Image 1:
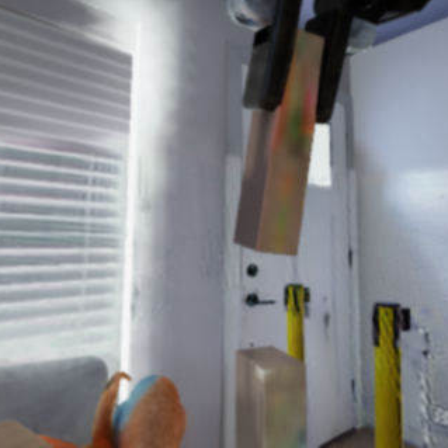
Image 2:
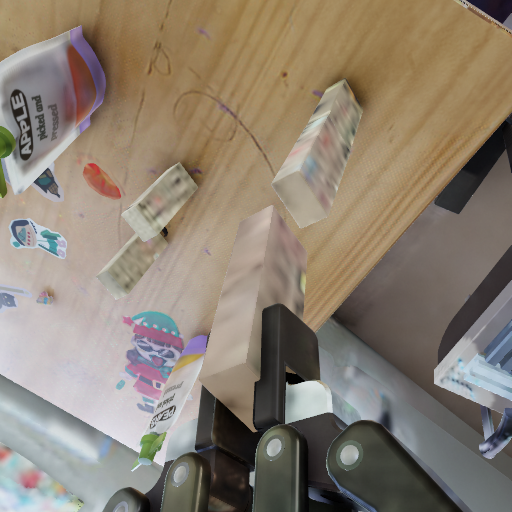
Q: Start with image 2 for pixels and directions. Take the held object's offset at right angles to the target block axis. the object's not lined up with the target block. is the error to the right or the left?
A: to the left
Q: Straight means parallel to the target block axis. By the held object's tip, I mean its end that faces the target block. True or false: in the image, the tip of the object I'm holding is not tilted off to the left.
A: False
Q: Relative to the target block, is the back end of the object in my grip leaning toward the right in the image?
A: Yes
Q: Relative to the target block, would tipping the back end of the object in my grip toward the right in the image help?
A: No
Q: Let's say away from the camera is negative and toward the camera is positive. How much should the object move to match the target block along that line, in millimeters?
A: -1.8 mm
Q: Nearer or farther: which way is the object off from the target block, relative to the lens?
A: Nearer
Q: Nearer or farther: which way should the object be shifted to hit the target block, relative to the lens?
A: Farther
